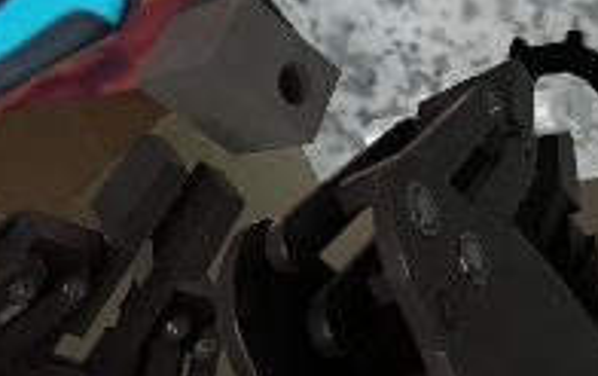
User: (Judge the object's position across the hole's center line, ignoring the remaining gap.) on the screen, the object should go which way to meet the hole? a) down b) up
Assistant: b

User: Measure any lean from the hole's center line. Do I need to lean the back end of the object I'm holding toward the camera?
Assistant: Yes.

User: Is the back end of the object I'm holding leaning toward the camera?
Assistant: No.

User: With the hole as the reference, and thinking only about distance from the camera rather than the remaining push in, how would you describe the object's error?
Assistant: Further from the camera than the target
